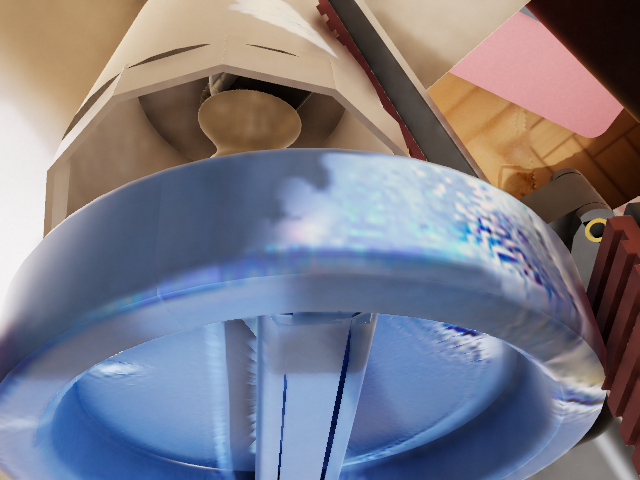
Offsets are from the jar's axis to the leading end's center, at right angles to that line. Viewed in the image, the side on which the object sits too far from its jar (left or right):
Right
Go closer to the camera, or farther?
Farther.
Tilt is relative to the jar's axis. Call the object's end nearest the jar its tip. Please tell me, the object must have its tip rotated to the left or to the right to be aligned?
To the right.
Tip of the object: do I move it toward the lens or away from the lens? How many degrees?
Away from the lens, 17°
